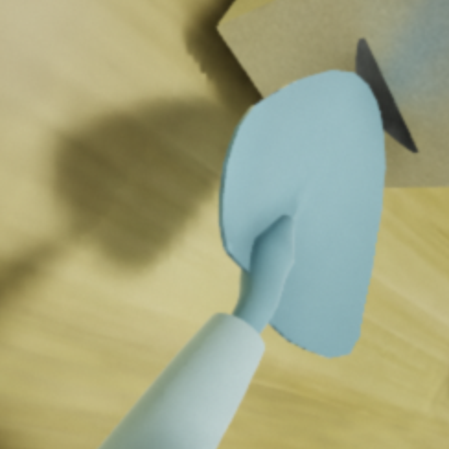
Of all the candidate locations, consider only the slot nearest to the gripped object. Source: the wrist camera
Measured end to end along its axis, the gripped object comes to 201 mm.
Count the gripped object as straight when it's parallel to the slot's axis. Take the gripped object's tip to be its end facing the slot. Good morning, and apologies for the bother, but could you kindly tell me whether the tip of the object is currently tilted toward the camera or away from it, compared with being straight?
Away

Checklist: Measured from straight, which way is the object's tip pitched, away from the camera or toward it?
The tip is pitched 17° away from the camera.

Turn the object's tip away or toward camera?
toward
